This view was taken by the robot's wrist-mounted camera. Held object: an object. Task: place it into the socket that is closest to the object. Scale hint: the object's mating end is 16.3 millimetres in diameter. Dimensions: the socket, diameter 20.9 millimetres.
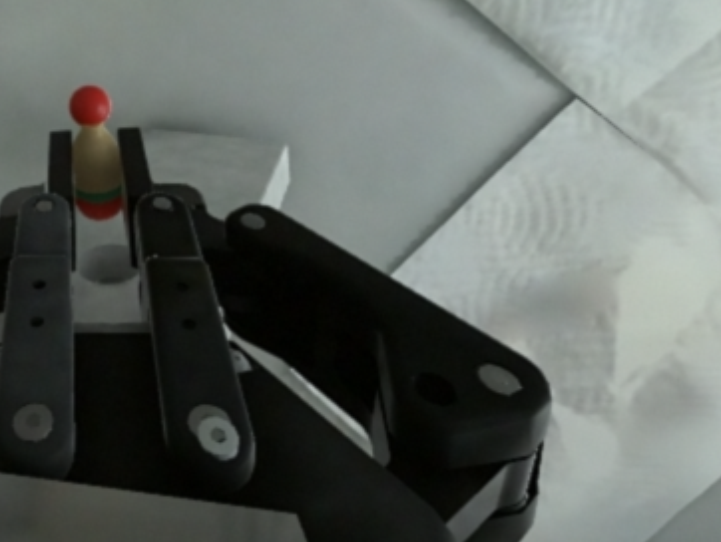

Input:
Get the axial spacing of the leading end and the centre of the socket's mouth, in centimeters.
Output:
2.30
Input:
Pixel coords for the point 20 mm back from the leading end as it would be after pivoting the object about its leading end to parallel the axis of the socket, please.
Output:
[93, 144]
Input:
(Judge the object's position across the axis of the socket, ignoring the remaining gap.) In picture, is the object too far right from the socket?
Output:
No
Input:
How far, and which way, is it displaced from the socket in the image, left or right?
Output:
1.0 mm left
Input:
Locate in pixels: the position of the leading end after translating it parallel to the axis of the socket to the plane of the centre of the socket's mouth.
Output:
[108, 279]
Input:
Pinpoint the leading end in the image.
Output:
[100, 208]
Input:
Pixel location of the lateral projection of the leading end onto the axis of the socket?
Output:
[102, 194]
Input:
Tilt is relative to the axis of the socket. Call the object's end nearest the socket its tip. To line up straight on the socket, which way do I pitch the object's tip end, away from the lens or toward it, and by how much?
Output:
Toward the lens, 8°
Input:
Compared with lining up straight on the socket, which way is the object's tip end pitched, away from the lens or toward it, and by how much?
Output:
Away from the lens, 8°
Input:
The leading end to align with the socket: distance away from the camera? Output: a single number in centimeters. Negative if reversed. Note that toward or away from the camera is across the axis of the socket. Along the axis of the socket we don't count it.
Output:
0.82
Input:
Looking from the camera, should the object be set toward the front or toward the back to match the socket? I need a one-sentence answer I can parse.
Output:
It should be set toward the back.
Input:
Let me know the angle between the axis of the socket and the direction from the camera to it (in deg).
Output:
57
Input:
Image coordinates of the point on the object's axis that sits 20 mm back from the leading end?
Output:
[94, 149]
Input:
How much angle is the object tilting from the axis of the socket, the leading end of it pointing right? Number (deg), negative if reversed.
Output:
-1
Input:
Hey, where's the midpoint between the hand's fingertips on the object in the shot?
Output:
[96, 155]
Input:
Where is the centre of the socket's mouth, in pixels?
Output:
[109, 263]
